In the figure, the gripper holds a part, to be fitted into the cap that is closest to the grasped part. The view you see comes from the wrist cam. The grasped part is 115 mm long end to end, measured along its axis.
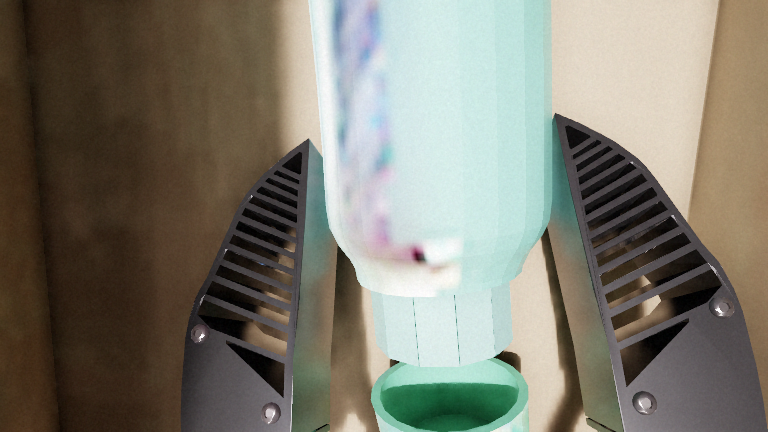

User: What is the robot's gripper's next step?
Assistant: It's lined up and straight, so push it straight in.
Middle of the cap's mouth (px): (447, 387)
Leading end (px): (443, 335)
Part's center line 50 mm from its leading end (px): (427, 136)
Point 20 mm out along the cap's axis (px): (440, 315)
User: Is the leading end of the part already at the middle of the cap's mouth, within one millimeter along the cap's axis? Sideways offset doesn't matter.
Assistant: No
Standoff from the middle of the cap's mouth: 14.9 mm
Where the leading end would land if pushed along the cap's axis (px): (449, 388)
